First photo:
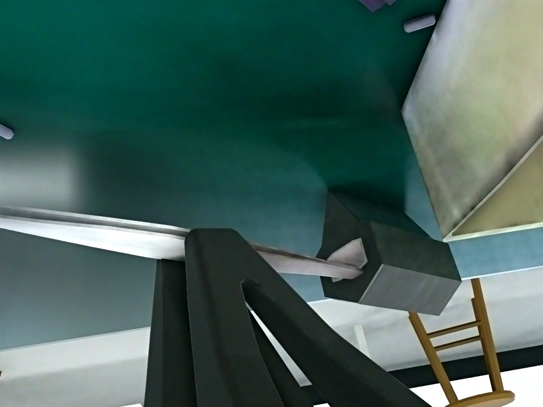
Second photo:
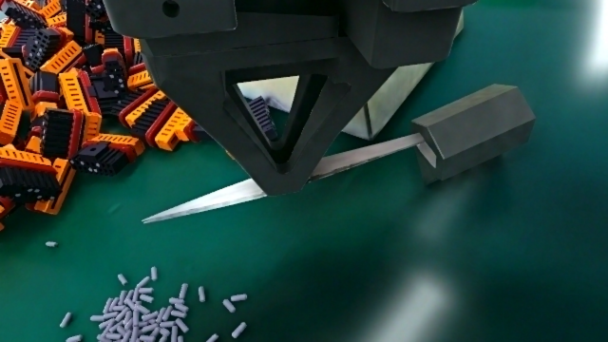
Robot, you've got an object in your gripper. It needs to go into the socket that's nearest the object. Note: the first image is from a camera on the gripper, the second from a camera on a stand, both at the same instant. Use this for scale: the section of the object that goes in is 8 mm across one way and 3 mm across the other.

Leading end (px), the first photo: x=356, y=273
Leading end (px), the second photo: x=421, y=137
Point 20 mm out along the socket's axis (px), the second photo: x=384, y=169
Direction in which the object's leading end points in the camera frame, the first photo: [0.69, 0.18, 0.70]
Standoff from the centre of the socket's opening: 0 mm
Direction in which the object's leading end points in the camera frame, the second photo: [0.96, -0.29, 0.05]
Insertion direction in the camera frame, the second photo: [0.91, -0.40, 0.05]
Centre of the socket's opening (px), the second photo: x=425, y=150
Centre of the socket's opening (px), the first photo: x=346, y=260
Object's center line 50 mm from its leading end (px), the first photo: x=238, y=254
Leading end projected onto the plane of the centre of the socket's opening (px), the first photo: x=357, y=274
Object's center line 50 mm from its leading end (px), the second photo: x=310, y=171
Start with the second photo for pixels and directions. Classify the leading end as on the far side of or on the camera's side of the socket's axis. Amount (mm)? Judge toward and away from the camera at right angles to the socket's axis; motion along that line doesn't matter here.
Camera's side, 3 mm
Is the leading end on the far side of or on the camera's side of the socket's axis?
Camera's side
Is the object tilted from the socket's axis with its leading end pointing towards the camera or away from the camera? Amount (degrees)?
Away, 1°
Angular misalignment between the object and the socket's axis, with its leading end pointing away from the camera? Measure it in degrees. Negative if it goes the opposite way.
1
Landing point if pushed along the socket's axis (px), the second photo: x=422, y=137
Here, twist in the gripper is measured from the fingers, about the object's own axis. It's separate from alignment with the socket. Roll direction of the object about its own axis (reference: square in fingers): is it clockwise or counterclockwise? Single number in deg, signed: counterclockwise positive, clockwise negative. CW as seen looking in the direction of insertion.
-3
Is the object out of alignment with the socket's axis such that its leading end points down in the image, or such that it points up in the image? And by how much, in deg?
Down, 7°
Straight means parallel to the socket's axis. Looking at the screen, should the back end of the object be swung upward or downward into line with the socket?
downward
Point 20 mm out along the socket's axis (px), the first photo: x=300, y=250
